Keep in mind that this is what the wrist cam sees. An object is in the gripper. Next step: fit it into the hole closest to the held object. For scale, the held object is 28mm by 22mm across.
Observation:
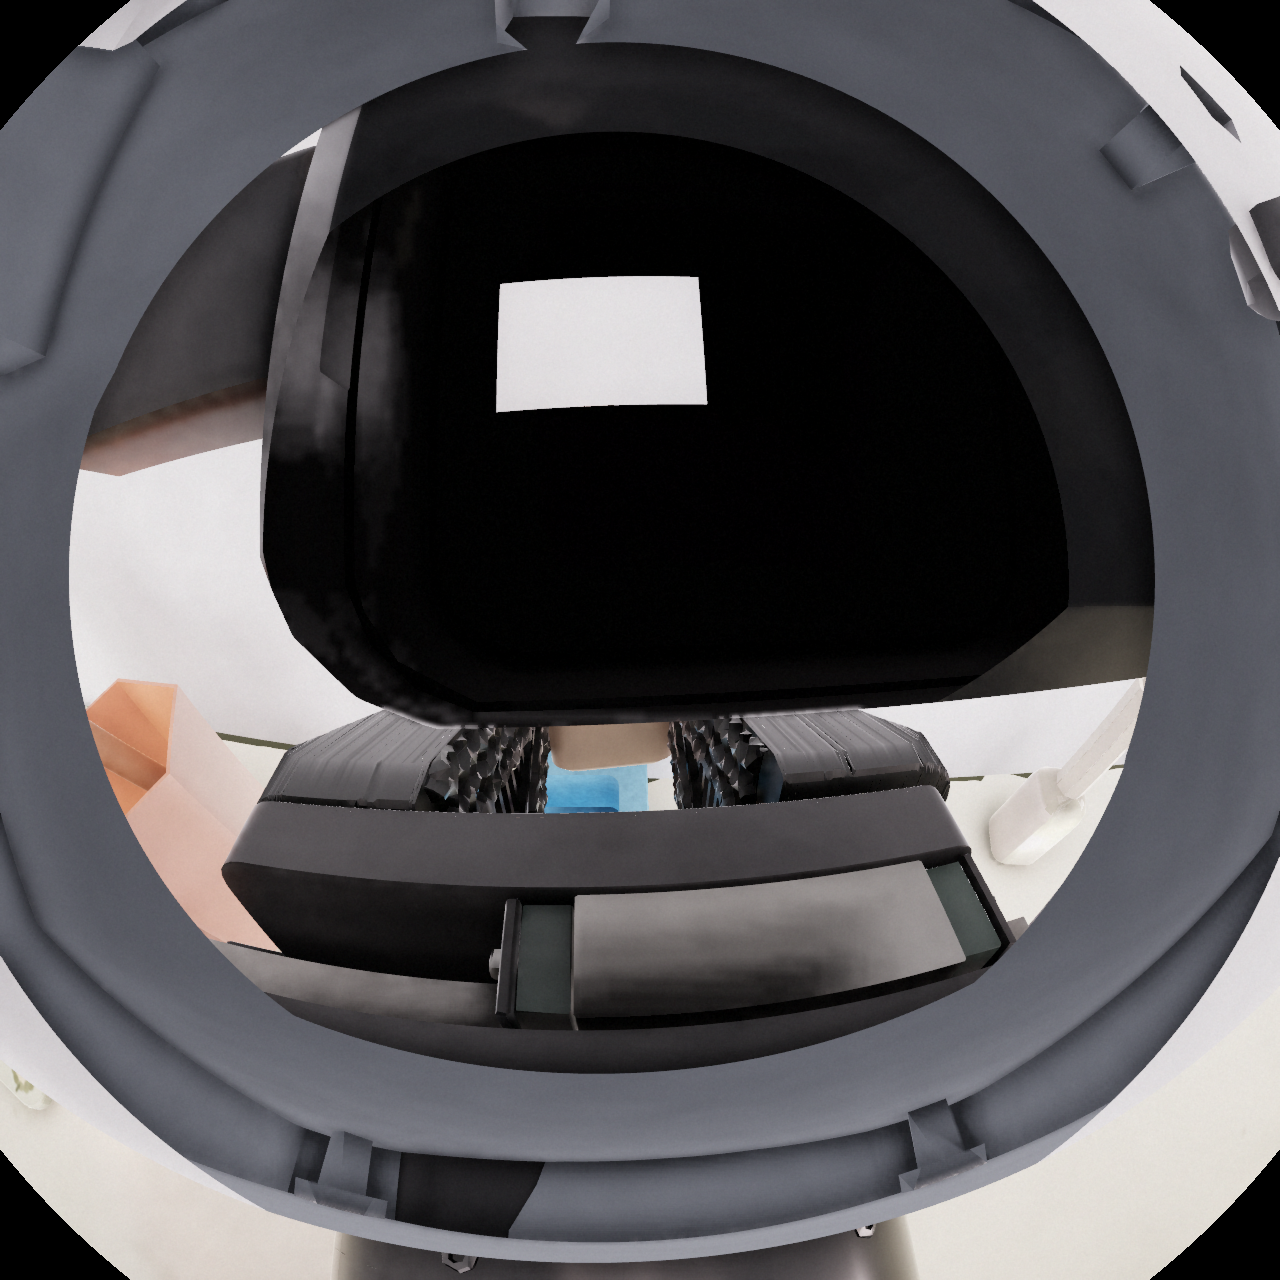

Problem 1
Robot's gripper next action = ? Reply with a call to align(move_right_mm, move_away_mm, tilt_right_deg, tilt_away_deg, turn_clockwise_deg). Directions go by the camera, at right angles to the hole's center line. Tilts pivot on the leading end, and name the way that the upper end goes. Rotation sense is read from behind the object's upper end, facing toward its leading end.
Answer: align(-13.7, -1.0, -2, -12, 7)
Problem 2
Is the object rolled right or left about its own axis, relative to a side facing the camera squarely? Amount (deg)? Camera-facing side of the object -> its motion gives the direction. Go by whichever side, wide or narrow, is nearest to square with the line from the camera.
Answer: right, 3 degrees
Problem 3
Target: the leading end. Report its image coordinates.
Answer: [610, 739]
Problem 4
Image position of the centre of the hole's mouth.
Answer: [567, 809]
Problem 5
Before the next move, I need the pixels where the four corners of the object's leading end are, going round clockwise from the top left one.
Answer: [555, 717], [656, 707], [671, 764], [557, 776]
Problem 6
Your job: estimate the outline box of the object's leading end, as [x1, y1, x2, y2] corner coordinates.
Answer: [555, 707, 671, 776]
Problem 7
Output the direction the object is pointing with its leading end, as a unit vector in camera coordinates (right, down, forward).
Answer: [0.01, 0.83, 0.55]
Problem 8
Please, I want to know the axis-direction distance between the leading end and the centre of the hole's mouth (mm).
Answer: 30.7 mm
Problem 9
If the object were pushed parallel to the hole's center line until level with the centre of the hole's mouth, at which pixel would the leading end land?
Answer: [614, 800]
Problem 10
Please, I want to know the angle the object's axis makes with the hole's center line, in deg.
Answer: 12 degrees
